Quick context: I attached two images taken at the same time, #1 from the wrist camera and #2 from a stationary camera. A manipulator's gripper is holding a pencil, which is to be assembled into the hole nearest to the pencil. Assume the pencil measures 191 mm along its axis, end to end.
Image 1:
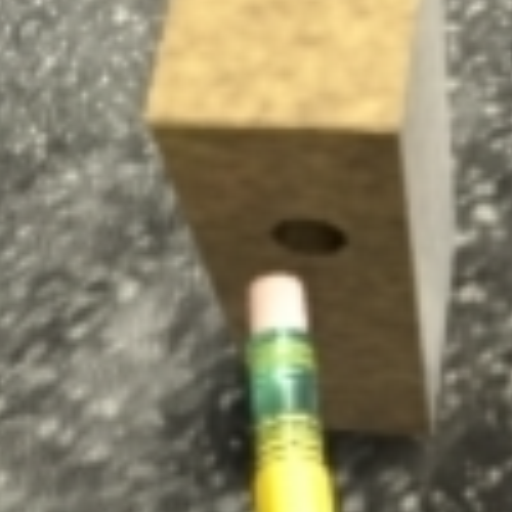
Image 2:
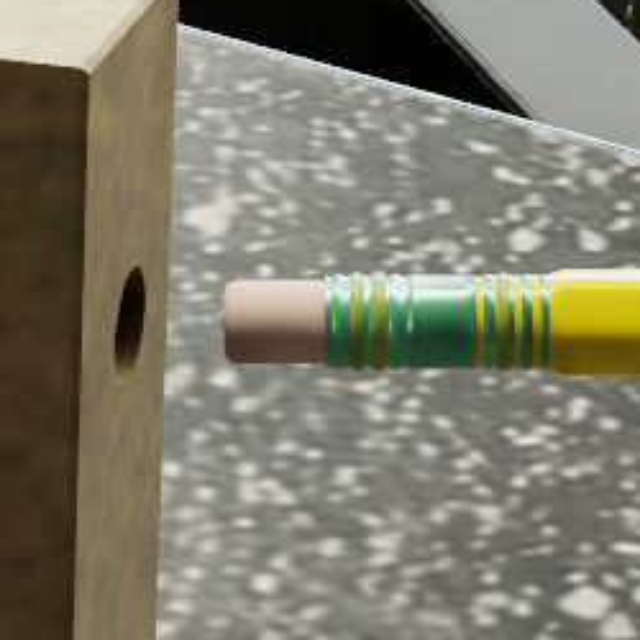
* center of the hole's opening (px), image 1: [308, 237]
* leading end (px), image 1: [274, 286]
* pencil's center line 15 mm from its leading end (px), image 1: [284, 400]
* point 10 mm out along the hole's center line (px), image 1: [297, 311]
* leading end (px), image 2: [224, 322]
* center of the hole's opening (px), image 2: [130, 325]
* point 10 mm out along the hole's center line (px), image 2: [258, 342]
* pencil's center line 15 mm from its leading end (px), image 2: [427, 322]
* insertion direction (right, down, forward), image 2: [-0.94, -0.11, 0.32]
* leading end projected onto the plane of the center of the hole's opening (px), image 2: [121, 308]
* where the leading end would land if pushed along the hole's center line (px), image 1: [284, 226]
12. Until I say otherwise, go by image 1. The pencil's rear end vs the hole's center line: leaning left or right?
right
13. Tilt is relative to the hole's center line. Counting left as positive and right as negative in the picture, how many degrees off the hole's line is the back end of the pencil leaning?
-11°
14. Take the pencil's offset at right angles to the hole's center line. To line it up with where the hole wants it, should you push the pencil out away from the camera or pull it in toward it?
Push out
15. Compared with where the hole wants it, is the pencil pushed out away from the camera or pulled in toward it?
Pulled in
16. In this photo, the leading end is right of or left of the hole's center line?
left
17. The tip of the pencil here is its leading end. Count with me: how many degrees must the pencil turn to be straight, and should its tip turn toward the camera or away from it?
5 degrees, toward the camera.
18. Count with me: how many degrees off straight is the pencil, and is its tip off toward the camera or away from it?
5 degrees, away from the camera.
